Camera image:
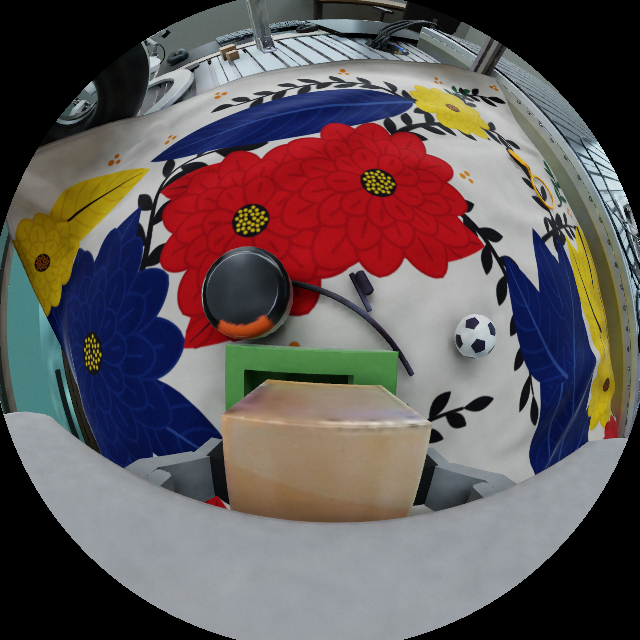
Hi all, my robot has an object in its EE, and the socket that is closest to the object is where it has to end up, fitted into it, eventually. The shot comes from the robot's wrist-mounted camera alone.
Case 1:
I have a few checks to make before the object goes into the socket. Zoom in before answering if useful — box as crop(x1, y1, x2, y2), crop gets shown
crop(200, 340, 450, 590)
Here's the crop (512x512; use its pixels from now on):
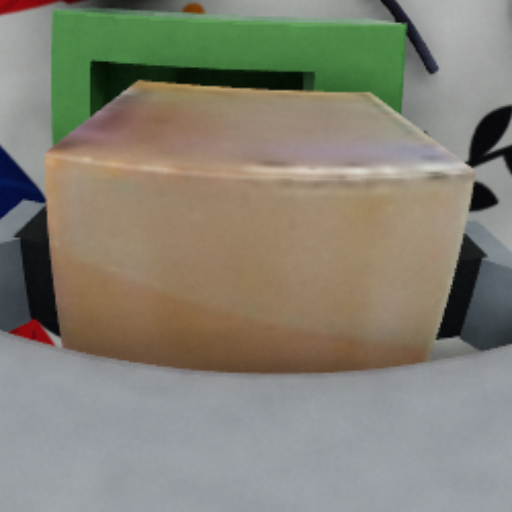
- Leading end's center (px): x=248, y=197
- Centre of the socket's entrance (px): x=197, y=174
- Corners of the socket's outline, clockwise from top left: x=90, y=60, x=314, y=71, x=300, y=267, x=96, y=254
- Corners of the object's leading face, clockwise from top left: x=137, y=79, x=371, y=92, x=346, y=287, x=136, y=277
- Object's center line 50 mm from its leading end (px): x=250, y=317
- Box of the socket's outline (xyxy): [90, 60, 314, 267]
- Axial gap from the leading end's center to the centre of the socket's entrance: 13 mm
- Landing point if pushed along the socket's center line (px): x=247, y=178
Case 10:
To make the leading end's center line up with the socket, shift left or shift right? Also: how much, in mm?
Left, 14 mm
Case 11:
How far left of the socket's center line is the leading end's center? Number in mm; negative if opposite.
-14
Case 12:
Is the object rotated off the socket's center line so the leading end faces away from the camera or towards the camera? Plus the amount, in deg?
0°
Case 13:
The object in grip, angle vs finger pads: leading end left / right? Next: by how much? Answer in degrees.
0°
